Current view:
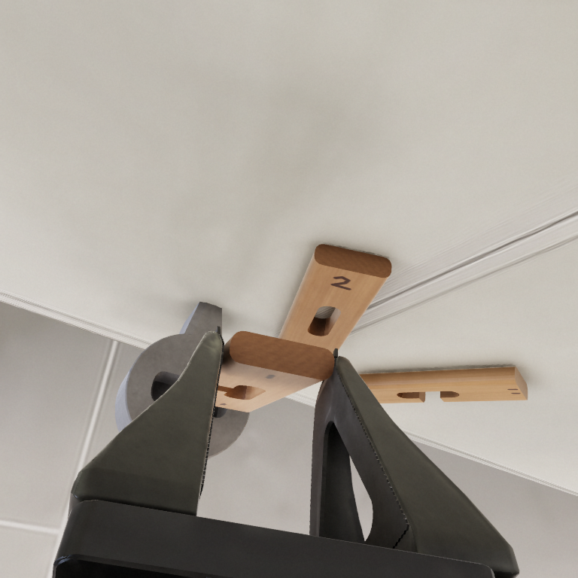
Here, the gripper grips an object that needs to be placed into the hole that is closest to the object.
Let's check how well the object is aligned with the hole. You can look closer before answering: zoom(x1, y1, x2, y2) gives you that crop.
zoom(120, 170, 400, 450)
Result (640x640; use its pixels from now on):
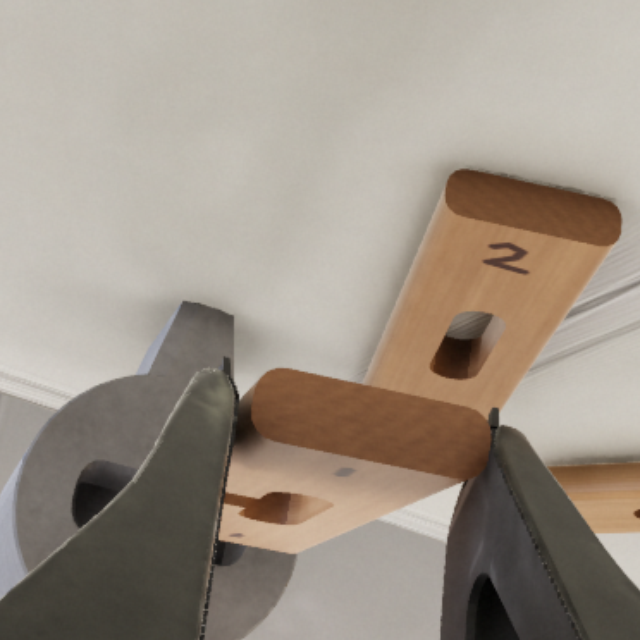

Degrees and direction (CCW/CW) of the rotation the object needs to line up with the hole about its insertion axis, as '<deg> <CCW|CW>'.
3 CW

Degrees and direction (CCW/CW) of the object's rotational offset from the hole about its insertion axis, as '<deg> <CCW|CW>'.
3 CCW

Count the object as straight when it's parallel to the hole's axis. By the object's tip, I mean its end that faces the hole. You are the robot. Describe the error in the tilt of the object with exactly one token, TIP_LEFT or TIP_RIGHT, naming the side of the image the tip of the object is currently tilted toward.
TIP_RIGHT

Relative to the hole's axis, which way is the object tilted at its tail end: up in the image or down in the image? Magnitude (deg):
down, 7°

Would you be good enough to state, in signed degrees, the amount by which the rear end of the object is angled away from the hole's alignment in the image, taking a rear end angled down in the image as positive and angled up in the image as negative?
+7°

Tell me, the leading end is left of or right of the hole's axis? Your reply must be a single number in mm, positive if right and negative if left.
7.1

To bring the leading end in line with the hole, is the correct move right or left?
left

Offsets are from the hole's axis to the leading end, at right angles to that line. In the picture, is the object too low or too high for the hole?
It's too low in the picture.
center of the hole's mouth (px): (162, 513)
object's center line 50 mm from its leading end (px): (294, 476)
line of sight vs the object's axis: 12°
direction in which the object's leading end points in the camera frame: [-0.27, 0.27, 0.93]
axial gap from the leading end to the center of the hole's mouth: 21.4 mm
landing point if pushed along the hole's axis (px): (199, 544)
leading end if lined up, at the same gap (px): (193, 484)
